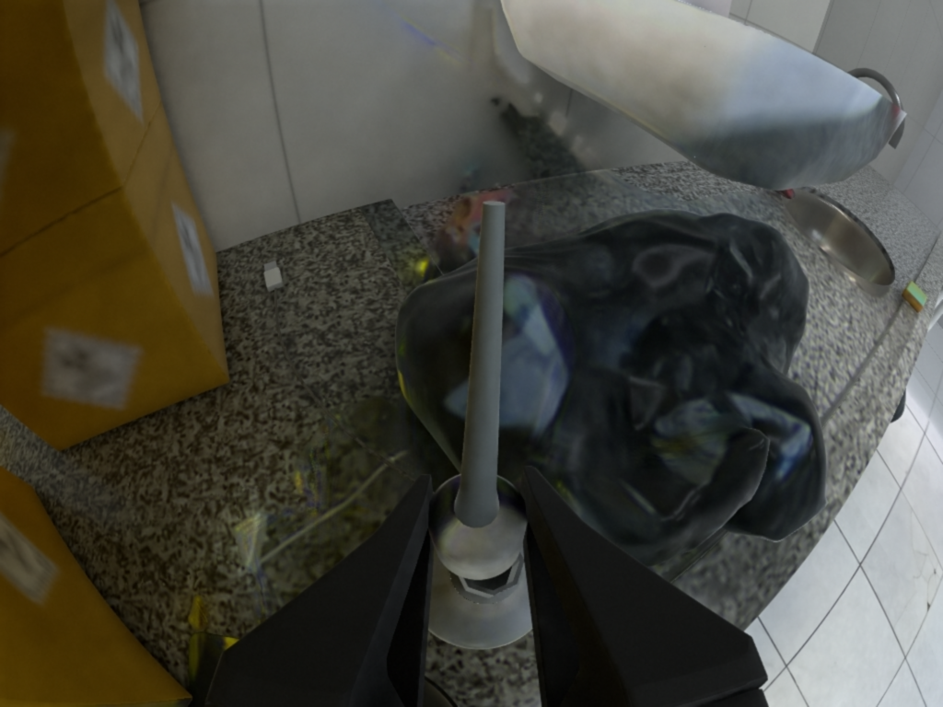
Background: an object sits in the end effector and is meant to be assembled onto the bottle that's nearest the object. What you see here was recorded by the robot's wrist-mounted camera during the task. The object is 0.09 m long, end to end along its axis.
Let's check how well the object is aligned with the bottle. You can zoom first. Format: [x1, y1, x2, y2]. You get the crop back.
[380, 360, 610, 590]
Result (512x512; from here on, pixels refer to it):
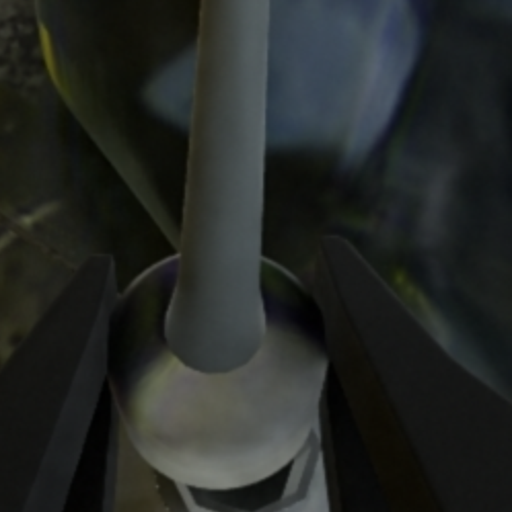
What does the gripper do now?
Tilt the object's back end 5° to the right and 7° toward the bottom of the picture, pivoting on its leading end. Move the object 4.4 mm to the right and 6.3 mm toward the bottom of the picture. Then slide it straight on.
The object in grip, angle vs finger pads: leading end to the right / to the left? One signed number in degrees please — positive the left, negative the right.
-1
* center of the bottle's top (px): [247, 451]
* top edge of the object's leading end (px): [218, 308]
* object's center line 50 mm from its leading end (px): [210, 204]
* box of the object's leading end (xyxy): [120, 309, 316, 489]
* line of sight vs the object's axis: 19°
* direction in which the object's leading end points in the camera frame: [0.03, 0.69, 0.73]
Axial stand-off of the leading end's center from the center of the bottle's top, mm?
Can't tell exactly when looking along the axis: probably 0 to 14 mm. A look from the side would settle it.
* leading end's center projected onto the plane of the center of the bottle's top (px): [214, 406]
